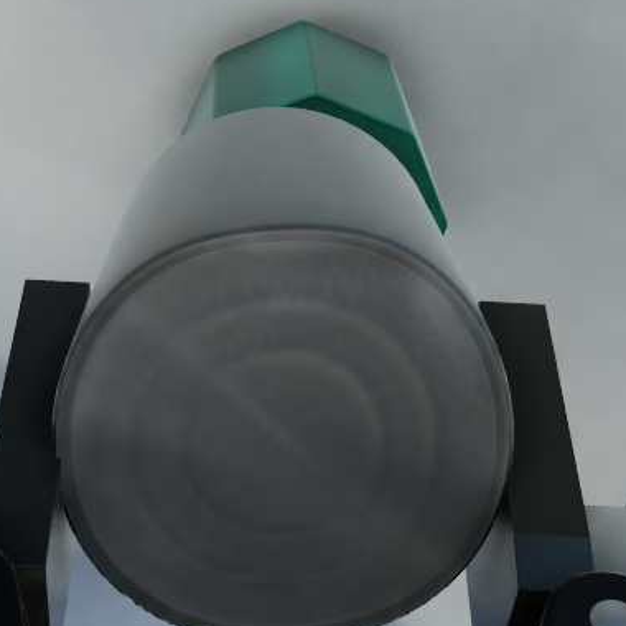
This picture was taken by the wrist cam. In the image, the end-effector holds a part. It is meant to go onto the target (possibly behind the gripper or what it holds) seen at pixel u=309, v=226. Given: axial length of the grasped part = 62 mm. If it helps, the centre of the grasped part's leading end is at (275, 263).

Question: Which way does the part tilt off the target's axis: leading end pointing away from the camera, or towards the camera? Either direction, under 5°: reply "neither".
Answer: Away
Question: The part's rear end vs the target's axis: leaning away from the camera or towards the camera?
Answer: Towards
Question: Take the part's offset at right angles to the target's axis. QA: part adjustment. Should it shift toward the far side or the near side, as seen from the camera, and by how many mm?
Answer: Far side, 4 mm
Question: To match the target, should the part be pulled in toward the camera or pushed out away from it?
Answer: Pushed out
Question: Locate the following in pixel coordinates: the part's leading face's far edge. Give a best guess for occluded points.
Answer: (289, 410)
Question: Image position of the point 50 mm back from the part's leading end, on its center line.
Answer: (279, 402)
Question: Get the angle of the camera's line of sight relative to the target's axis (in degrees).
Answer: 23°
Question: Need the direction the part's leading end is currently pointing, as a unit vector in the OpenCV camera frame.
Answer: [0.06, -0.32, 0.95]
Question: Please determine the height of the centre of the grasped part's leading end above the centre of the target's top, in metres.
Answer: 0.021 m
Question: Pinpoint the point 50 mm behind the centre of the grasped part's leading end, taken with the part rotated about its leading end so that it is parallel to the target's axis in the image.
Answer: (288, 465)
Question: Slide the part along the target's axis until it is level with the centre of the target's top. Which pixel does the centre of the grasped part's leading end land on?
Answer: (271, 205)
